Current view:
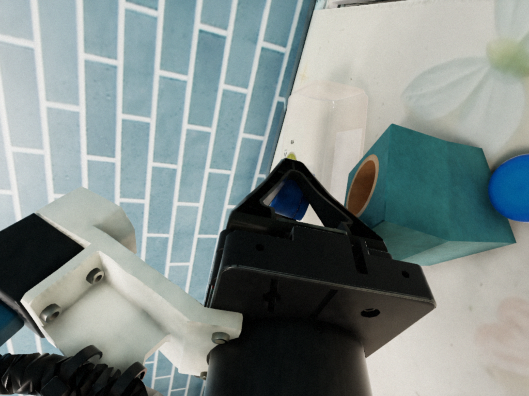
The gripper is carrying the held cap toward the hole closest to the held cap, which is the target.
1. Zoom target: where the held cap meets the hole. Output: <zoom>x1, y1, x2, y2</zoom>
<zoom>250, 130, 410, 290</zoom>
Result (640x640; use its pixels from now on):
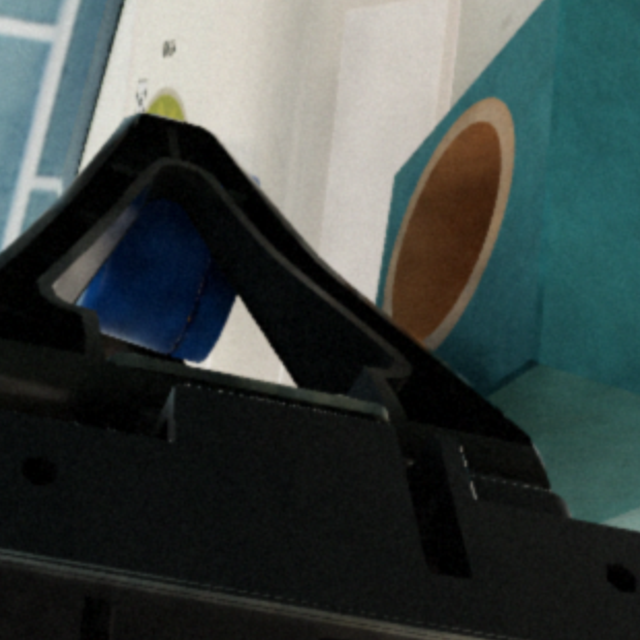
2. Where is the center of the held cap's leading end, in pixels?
[227, 270]
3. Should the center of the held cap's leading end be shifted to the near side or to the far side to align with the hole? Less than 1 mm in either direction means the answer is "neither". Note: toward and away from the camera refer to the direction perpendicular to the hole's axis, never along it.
near side
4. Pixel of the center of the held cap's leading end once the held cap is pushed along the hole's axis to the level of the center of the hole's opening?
[367, 314]
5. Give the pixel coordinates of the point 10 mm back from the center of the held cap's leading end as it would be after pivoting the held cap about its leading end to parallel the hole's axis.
[165, 250]
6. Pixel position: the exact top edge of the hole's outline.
[480, 121]
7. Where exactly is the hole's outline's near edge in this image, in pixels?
[485, 240]
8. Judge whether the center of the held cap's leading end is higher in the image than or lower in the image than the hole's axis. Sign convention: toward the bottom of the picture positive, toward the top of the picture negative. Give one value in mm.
14.5
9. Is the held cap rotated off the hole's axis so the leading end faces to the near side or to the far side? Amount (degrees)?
0°
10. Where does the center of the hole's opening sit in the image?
[442, 232]
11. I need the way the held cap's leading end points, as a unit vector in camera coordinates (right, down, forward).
[0.96, 0.29, 0.03]
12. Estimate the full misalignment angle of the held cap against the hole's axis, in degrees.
0
